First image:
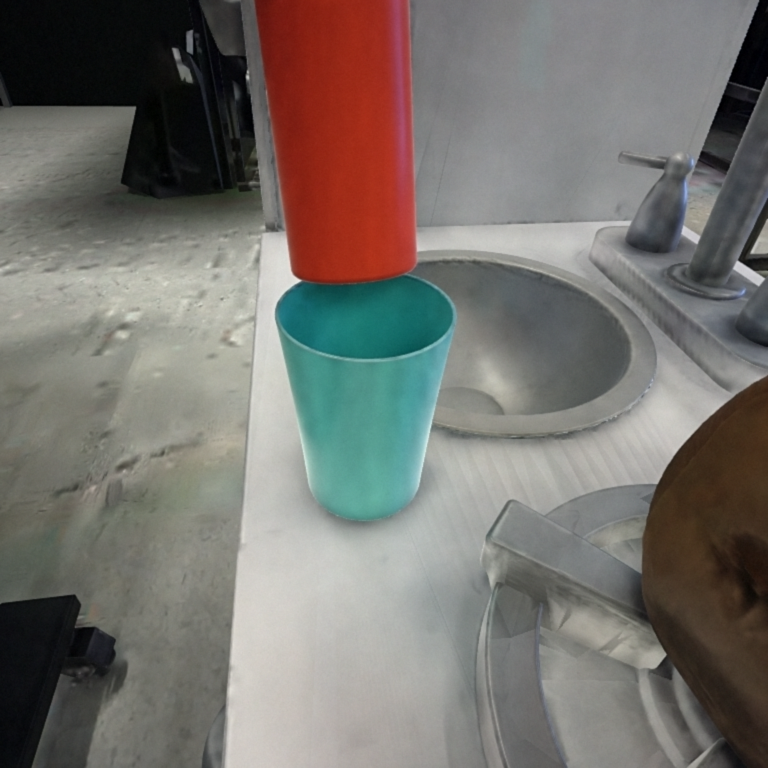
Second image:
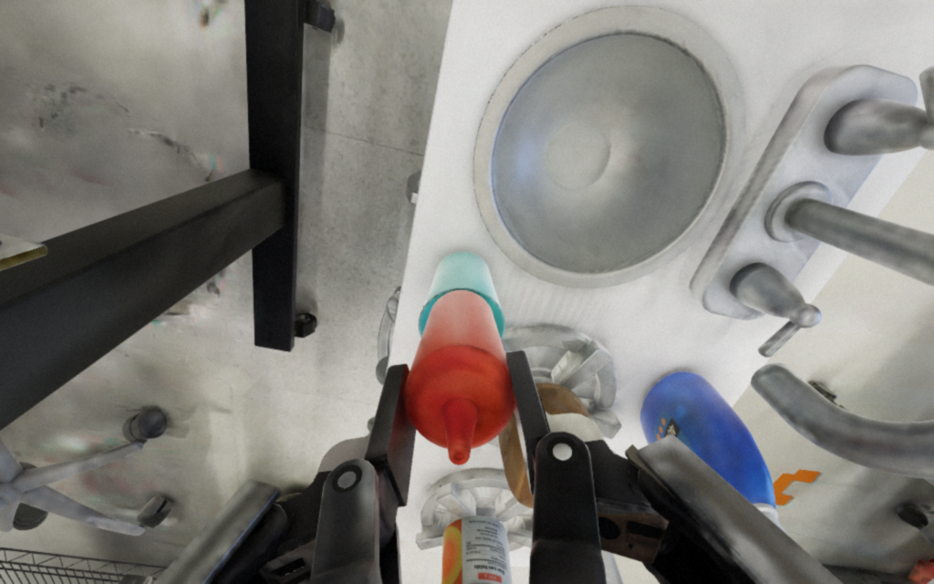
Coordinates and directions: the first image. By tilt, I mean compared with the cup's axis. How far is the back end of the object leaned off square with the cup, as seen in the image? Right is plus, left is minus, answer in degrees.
-4.7°
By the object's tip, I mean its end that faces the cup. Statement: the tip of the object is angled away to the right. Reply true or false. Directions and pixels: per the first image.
true
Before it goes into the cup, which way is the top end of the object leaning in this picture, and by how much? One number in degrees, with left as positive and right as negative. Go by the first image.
4.7°
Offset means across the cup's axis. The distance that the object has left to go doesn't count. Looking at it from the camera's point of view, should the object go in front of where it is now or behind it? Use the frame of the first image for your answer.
front
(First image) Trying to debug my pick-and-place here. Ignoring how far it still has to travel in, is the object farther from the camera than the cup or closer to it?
Farther
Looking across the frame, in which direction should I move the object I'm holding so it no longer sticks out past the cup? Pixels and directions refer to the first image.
To the right.
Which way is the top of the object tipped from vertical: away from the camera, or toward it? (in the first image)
away
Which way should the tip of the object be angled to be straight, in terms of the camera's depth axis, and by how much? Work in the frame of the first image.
Away from the camera, 14.5°
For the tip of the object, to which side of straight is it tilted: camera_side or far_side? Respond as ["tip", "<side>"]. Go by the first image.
["tip", "camera_side"]
